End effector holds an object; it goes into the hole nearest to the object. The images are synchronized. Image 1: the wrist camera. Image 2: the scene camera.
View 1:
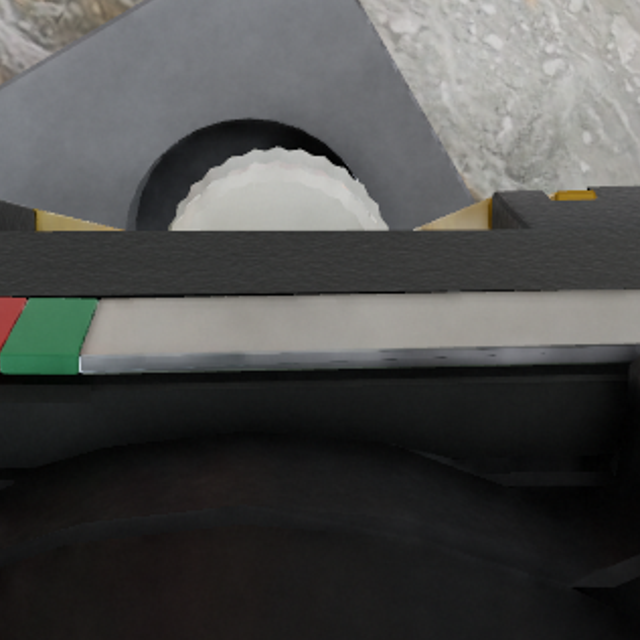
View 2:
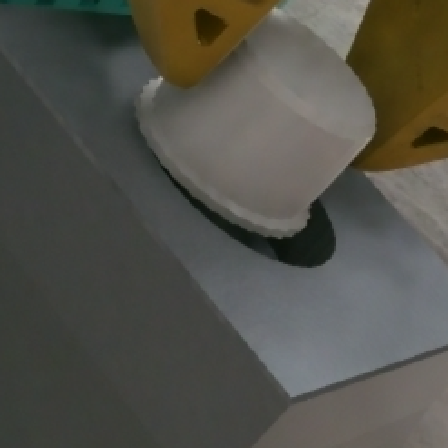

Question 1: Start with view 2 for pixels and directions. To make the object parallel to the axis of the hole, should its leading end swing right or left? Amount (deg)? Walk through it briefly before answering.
Leading end at (221, 159)
20 mm back along its center line: (301, 66)
If it were straight, that would be at (299, 64)
The difference has a component of 3.4 px right
At about 6.69 px/mm, that's 3.4 / 6.69 = 0.5 mm
Its tail end leans asin(0.5 / 20) = 1° that way, so its leading end points left
Answer: 1° right
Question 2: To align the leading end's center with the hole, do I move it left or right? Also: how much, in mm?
4.7 mm right
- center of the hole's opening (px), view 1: (249, 244)
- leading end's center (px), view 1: (278, 260)
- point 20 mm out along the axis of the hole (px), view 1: (245, 269)
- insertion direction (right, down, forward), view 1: [0.02, -0.04, 1.00]
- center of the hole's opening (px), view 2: (242, 181)
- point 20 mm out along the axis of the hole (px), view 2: (320, 87)
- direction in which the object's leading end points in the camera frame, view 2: [-0.63, 0.68, 0.39]
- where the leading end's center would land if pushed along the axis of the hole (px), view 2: (218, 163)
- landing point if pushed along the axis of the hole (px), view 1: (278, 259)
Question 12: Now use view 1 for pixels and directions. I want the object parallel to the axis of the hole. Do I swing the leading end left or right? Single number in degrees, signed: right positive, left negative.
-1
